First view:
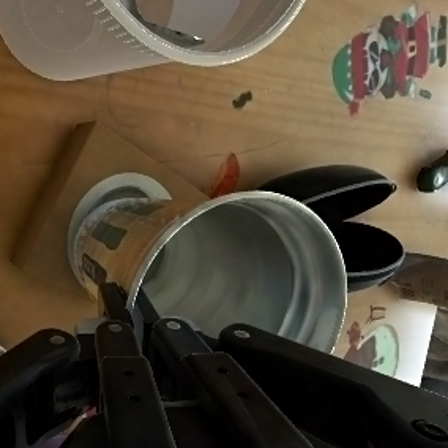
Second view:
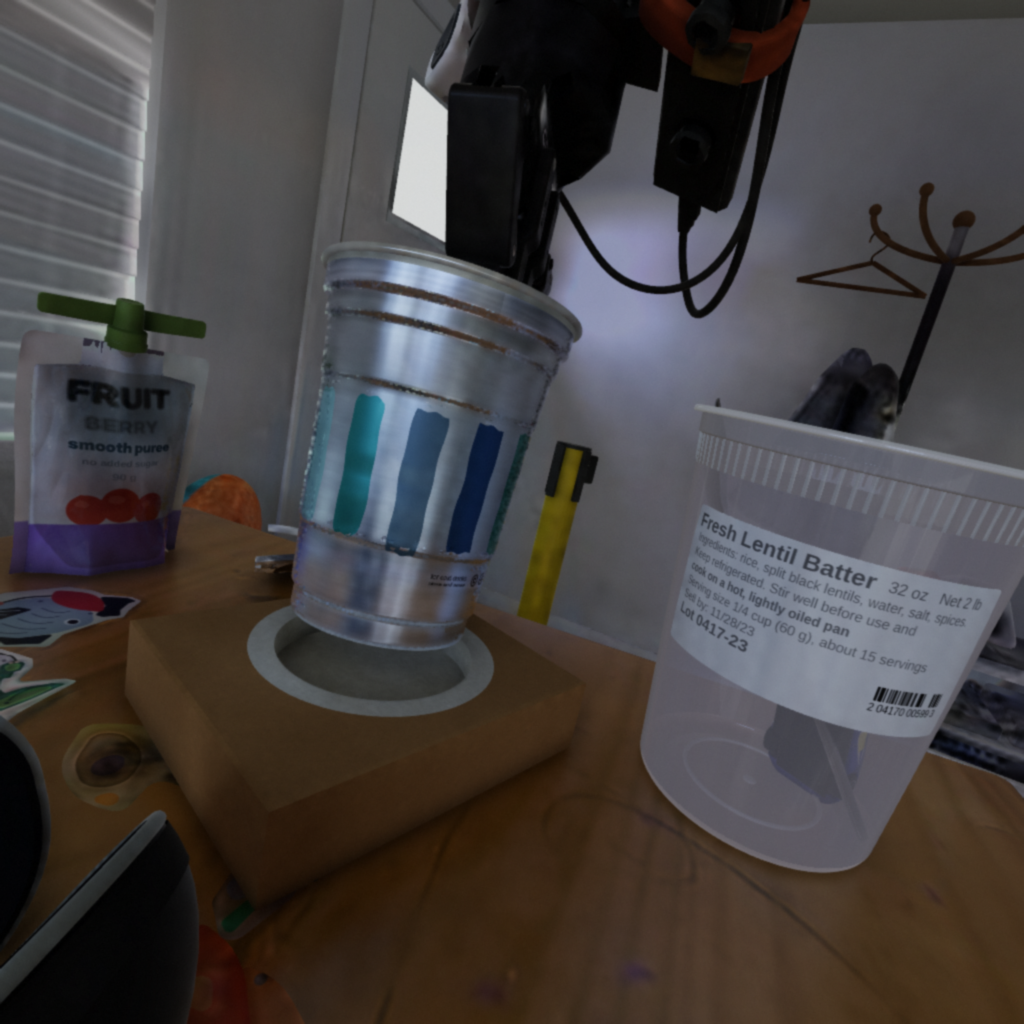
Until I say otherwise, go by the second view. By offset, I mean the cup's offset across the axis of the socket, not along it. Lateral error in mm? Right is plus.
-1.1 mm
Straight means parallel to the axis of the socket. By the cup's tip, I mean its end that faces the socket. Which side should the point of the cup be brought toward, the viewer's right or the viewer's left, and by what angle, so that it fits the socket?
The viewer's right, 3°
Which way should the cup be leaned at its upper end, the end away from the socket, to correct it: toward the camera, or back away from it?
Toward the camera
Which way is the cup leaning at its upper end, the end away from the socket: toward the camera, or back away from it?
Back away from it
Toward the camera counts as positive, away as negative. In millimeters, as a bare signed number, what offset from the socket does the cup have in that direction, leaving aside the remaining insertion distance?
-9.8
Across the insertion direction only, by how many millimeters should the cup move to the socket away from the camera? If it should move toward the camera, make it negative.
-9.8 mm
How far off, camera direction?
9.8 mm too far from the camera.
